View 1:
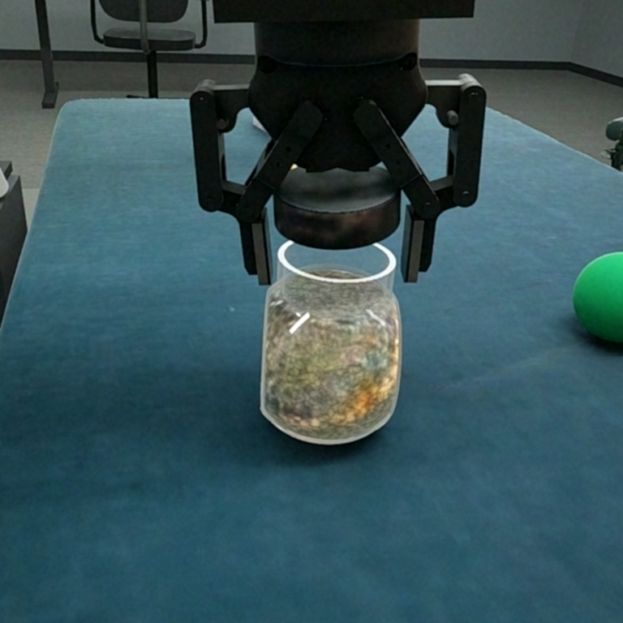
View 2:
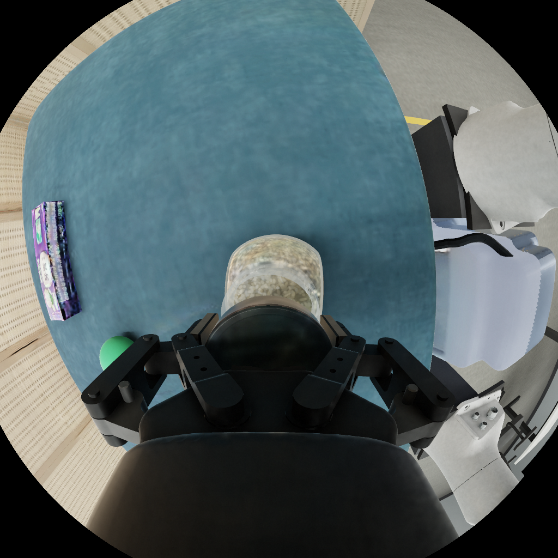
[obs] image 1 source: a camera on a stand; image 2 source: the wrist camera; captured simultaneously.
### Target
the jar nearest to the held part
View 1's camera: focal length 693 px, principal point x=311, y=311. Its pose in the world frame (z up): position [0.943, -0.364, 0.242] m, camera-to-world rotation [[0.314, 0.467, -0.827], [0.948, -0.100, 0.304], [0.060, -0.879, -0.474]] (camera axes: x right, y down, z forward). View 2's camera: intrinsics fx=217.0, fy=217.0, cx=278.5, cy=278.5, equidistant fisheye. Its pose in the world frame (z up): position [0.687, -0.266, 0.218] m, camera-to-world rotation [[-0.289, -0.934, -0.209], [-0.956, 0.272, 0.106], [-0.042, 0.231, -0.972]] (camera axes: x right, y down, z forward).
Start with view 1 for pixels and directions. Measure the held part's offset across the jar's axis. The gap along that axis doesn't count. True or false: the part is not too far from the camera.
False
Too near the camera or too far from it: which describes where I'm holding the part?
Too far from it.
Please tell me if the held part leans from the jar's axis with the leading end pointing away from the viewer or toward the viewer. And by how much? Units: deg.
6.9 degrees away
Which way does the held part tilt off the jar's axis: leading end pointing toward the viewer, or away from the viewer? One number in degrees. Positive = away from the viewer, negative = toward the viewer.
+6.9
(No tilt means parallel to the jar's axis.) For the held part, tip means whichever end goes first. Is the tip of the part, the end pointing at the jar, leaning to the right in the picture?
Yes
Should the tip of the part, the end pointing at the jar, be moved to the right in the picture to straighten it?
No
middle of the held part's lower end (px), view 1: x=337, y=219
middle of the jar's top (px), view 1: x=336, y=256
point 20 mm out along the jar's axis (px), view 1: x=339, y=219
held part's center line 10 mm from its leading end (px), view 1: x=336, y=202
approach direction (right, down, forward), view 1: [-0.06, 0.88, 0.47]
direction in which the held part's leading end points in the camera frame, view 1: [0.03, 0.82, 0.57]
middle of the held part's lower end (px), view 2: x=268, y=352
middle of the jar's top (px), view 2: x=269, y=319
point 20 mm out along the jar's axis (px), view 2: x=266, y=334
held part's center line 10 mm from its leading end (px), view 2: x=268, y=360
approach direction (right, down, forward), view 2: [0.04, -0.23, 0.97]
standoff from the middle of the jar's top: 14.9 mm
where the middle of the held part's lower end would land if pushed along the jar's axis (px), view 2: x=270, y=339
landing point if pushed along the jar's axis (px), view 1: x=334, y=245
